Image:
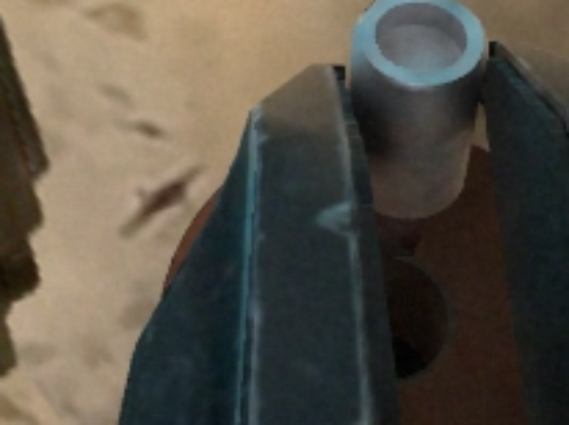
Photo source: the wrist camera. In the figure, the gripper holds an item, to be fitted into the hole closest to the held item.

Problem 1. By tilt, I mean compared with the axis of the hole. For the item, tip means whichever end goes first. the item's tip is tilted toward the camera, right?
yes
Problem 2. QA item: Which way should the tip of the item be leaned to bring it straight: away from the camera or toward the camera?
The tip should be leaned 4.6° away from the camera.
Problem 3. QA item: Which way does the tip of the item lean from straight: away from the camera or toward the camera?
The tip leans 4.6° toward the camera.
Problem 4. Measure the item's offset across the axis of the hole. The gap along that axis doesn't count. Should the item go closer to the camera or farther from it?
Closer
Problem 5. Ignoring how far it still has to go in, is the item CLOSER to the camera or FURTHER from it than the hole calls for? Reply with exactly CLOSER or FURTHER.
FURTHER
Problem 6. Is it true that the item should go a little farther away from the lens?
No
